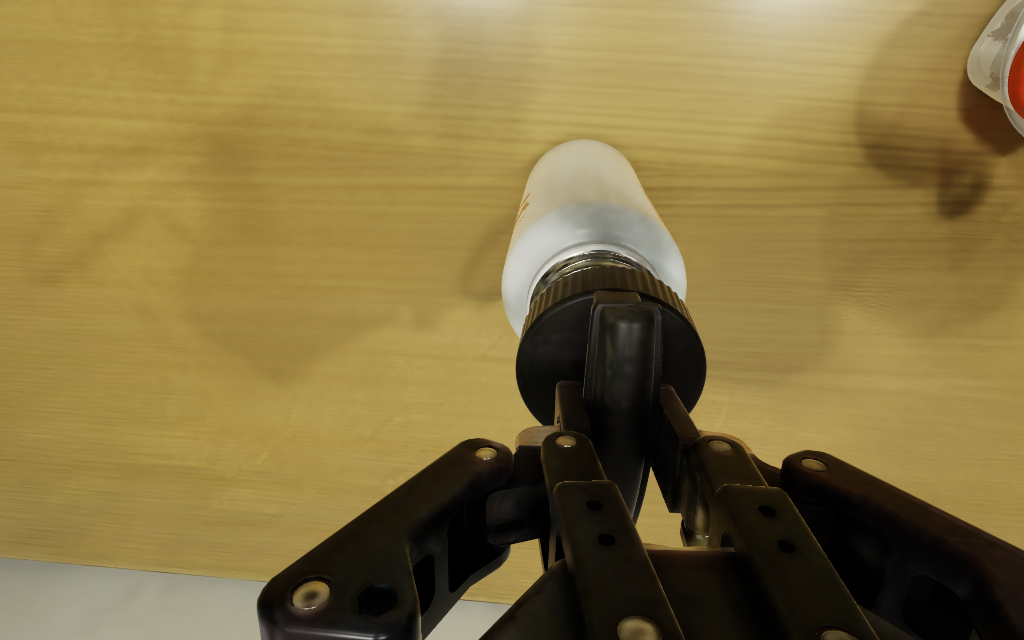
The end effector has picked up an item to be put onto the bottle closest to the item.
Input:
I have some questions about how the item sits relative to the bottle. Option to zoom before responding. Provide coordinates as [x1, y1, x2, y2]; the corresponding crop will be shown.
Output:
[460, 240, 760, 540]
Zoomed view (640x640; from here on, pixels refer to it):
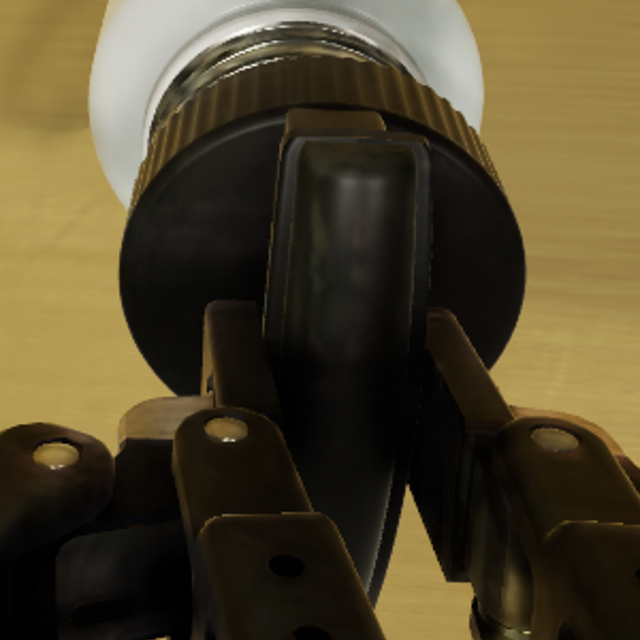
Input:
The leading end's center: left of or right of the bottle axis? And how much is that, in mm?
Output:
2.6 mm right
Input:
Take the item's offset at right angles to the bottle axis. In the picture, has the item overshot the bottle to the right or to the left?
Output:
It has overshot to the right.
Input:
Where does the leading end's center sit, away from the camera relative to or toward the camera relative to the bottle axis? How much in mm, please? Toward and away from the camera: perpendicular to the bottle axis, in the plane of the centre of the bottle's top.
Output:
2.9 mm toward
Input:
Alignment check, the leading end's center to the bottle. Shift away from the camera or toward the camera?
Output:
away
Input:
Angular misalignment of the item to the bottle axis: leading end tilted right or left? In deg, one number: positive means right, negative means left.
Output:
1
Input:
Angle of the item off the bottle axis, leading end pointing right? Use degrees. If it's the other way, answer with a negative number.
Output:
1
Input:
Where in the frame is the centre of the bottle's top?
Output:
[293, 188]
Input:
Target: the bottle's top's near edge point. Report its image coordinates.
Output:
[276, 54]
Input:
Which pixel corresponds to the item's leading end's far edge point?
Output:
[330, 372]
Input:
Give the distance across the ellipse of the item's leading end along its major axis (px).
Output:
370
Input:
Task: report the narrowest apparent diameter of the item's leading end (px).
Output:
318
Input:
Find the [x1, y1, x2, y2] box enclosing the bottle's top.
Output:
[150, 55, 440, 309]
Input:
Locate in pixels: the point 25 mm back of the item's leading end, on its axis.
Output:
[318, 298]
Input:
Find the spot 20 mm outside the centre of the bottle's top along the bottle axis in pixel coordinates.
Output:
[299, 238]
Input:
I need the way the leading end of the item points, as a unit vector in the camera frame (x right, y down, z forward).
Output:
[0.11, -0.45, 0.89]
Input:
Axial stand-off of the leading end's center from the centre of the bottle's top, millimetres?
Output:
20.5 mm
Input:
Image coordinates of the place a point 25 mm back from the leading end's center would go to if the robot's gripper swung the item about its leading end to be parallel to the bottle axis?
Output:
[321, 298]
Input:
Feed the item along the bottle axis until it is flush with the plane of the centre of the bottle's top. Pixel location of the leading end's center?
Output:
[304, 174]
